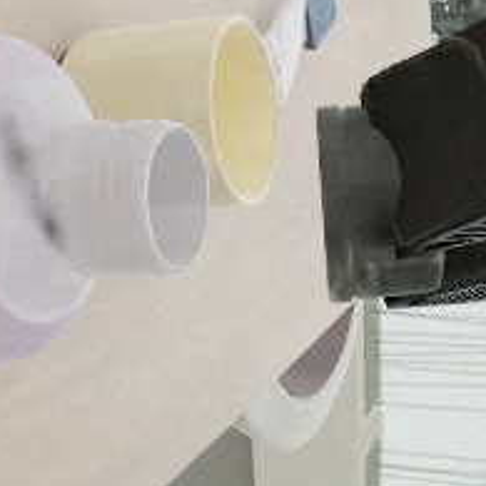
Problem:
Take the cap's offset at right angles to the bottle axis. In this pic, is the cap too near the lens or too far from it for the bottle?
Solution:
Too far
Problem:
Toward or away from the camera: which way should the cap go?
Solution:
Toward the camera
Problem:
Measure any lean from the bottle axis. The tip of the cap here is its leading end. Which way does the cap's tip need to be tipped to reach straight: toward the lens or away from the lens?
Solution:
Away from the lens, by 15°.
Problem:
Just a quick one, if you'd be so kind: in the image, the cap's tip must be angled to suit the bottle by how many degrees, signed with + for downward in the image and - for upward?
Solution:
-3°
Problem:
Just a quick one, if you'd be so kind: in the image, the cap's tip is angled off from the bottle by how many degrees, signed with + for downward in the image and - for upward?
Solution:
+3°
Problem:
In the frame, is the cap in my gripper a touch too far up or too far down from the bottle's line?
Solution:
down
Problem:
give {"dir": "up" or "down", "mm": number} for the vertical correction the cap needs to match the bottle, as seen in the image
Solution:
{"dir": "up", "mm": 1.4}
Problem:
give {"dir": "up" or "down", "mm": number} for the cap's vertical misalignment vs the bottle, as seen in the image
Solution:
{"dir": "down", "mm": 1.4}
